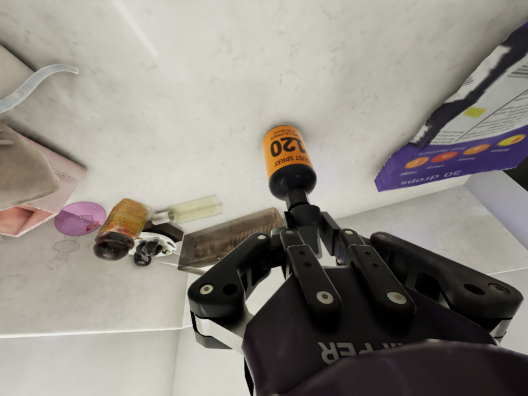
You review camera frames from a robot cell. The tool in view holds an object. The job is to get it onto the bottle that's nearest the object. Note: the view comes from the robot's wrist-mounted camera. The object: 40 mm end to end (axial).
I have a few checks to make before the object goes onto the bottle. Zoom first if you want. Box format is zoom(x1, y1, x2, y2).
zoom(250, 170, 350, 270)
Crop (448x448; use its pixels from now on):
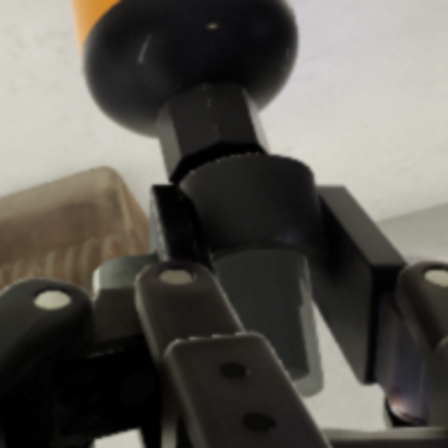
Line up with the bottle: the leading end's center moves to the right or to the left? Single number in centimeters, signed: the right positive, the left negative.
-0.40
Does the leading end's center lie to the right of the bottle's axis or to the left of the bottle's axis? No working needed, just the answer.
right
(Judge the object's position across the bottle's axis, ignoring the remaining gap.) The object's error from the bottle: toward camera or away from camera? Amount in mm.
Away from camera, 1.9 mm.
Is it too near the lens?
No
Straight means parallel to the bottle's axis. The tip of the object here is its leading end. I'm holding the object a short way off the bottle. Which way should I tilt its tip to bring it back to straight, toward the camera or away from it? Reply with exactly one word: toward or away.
away
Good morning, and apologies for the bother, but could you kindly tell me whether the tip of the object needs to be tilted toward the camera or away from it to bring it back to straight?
Away
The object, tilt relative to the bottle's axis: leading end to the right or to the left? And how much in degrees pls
7.2° right
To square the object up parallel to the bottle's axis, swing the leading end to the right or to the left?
left
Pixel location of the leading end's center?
(245, 183)
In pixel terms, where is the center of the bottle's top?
(220, 170)
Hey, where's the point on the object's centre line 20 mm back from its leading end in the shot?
(259, 281)
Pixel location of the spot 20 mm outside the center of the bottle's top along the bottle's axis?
(245, 262)
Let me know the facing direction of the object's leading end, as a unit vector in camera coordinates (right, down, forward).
[-0.02, -0.87, 0.50]
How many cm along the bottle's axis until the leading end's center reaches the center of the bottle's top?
0.30 cm
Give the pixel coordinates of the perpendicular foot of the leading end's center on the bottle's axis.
(223, 183)
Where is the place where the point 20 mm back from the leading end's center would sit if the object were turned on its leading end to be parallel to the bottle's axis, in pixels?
(272, 276)
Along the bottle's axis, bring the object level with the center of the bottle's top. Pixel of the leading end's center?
(241, 170)
